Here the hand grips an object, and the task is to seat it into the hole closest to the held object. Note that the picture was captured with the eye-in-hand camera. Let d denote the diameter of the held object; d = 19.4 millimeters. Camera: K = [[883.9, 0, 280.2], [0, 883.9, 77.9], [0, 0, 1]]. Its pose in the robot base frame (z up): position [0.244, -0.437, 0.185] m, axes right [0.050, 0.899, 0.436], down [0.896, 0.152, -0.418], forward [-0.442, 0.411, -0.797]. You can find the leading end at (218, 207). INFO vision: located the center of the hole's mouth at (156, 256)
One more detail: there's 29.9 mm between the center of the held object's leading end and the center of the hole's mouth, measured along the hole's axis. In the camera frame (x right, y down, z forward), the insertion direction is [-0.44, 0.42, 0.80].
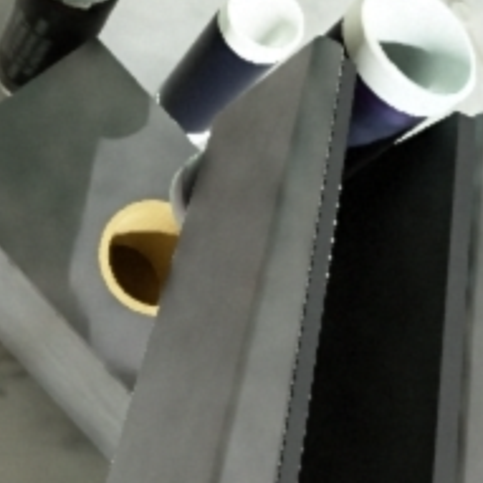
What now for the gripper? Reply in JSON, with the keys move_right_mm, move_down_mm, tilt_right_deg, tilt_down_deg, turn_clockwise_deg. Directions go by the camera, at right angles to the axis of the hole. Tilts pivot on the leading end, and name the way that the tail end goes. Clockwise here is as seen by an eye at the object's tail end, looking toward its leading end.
{"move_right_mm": -1.3, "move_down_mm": 1.1, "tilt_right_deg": -5, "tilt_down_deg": 7, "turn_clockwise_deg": 0}

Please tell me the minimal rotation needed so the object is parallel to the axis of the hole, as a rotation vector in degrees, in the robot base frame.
[6, 6, 0]

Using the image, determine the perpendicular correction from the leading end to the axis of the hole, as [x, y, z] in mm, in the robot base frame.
[1.0, -1.4, 0.0]

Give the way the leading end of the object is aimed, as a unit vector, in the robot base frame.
[0.11, -0.10, -0.99]

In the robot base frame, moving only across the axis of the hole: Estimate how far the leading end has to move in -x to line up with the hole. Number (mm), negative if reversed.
-1.0

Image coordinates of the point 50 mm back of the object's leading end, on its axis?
(388, 64)

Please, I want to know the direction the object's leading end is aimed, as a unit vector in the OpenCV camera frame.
[-0.52, 0.50, 0.70]

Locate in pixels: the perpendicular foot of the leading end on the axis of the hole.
(211, 212)

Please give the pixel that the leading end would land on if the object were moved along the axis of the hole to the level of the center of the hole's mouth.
(163, 251)

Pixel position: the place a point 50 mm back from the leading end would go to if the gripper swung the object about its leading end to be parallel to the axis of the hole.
(362, 93)
